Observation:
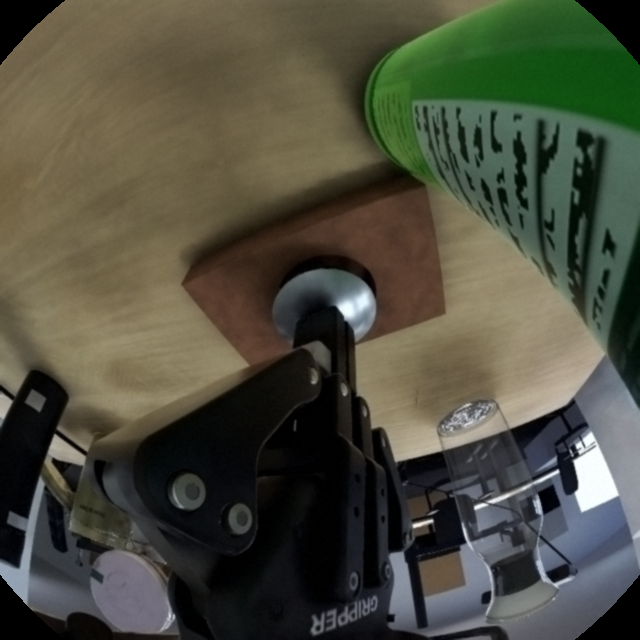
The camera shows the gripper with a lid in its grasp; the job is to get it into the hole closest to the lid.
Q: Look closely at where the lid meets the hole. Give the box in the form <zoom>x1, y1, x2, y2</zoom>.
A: <zoom>220, 190, 410, 380</zoom>
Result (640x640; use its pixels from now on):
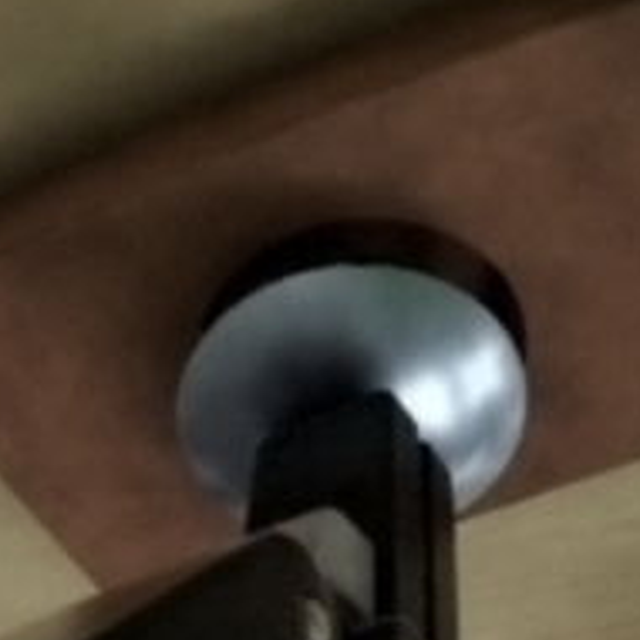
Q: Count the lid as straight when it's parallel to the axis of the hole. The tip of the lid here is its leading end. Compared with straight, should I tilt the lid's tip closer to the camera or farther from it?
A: Closer to the camera.
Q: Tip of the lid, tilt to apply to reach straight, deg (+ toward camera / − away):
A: 3.0°
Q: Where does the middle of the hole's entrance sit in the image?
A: (362, 366)
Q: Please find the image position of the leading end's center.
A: (349, 388)
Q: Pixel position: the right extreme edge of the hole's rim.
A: (526, 342)
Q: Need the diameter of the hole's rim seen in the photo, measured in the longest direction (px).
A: 334 px
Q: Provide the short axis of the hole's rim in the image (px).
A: 266 px
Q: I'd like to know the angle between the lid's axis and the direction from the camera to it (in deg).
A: 35.8 degrees
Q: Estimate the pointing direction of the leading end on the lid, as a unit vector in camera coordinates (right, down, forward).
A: [-0.07, -0.62, 0.78]
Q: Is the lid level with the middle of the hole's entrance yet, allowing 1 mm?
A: no
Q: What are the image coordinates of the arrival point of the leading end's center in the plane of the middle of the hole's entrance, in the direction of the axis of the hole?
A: (345, 364)
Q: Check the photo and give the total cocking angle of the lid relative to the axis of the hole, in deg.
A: 3.0 degrees
